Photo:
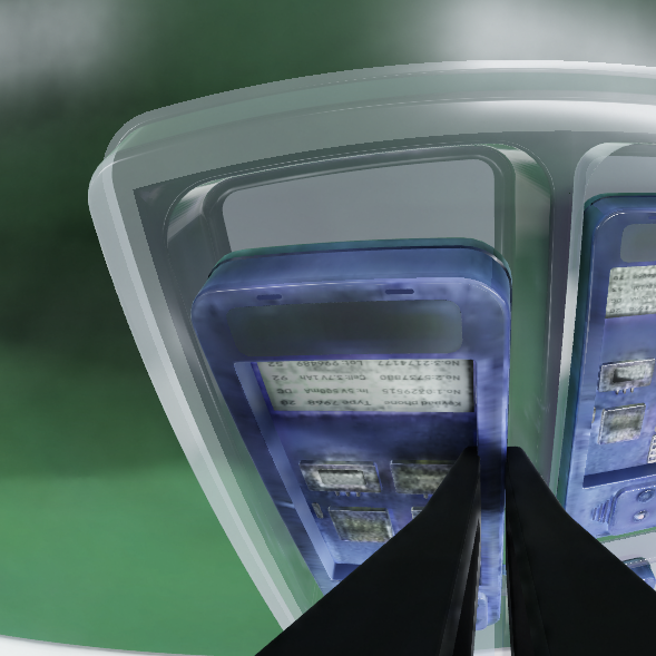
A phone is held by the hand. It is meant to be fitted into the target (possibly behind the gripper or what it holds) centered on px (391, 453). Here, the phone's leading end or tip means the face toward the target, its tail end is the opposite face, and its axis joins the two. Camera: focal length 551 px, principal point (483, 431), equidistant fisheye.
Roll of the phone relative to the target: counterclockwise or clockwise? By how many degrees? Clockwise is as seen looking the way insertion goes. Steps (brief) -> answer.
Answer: Across its leading end, its midline runs from (290, 472) to (515, 476)
Matched to the target, that would run from (290, 472) to (515, 477)
So it's rolled about 0°
=> 0°
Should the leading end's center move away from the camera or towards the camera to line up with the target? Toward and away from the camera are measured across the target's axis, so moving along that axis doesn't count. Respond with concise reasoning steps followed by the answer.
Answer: Leading end at (399, 475), target at (391, 453)
Gap along the axis ≈ 13.8 mm
Pushed straight in, it lands at (394, 438)
Its miss has a component of 14.6 px towards the camera
Scale that way ≈ 2.76 px/mm
Offset = 14.6 / 2.76 = 5.3 mm
=> Away
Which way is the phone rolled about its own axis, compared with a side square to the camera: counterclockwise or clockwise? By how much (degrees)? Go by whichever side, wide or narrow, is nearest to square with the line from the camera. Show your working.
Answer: Across its leading end, its midline runs from (290, 472) to (515, 476)
Square to the camera, that would run from (286, 457) to (512, 491)
So it's rolled about 12° counterclockwise
=> Counterclockwise, 12°
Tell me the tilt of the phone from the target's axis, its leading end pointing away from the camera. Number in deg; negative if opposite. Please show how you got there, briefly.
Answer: If it were straight, the phone would be seen about 46° from end-on
It's seen about 53° from end-on
Its tail end leans 53 - 46 = 7° away from the camera, so its leading end points towards the camera
=> -7
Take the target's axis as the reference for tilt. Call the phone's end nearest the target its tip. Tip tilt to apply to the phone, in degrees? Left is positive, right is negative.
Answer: +12°
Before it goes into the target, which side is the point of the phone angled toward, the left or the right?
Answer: It's angled toward the right.
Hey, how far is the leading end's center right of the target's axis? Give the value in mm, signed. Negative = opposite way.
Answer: 1.3
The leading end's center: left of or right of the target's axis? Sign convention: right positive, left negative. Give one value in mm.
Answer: 1.3
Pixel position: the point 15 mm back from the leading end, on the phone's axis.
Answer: (392, 526)
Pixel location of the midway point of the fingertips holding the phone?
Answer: (493, 468)
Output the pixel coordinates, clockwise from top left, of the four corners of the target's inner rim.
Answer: (149, 195), (556, 140), (528, 585), (313, 618)
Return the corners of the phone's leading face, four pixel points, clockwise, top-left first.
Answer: (207, 249), (527, 234), (508, 592), (343, 586)
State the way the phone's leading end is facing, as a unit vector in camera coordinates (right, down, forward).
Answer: [0.02, -0.74, 0.68]
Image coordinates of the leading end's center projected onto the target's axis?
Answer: (396, 490)
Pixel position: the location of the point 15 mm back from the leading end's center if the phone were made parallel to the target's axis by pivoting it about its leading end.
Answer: (405, 521)
